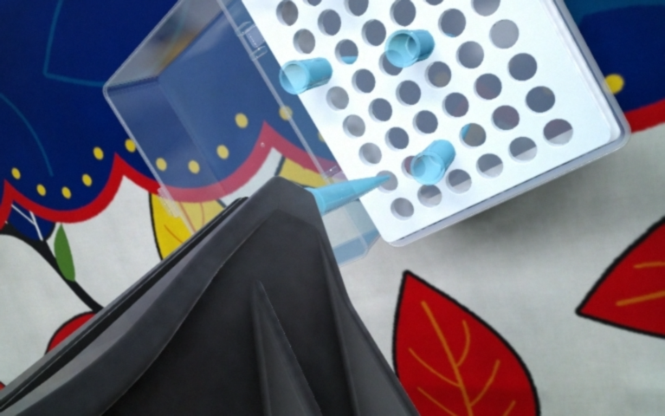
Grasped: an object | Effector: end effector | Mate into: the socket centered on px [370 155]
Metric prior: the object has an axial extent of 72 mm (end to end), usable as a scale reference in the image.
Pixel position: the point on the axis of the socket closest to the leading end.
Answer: (367, 156)

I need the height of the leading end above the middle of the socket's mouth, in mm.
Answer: 2.2 mm

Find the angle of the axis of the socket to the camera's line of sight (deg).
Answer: 23.8°

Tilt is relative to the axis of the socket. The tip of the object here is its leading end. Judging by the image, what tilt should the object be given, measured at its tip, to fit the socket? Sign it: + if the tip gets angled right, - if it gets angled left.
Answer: -4.2°

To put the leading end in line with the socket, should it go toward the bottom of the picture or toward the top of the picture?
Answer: up

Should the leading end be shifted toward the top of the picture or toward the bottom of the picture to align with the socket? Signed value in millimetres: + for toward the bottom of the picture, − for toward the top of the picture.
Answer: -6.1

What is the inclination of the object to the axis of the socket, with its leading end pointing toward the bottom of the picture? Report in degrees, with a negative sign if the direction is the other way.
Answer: 8.0

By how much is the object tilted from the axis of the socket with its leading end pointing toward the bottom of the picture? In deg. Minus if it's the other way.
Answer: 8.0

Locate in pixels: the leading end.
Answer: (388, 177)

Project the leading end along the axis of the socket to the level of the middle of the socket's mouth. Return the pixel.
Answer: (390, 175)

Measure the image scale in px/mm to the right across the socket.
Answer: 2.9
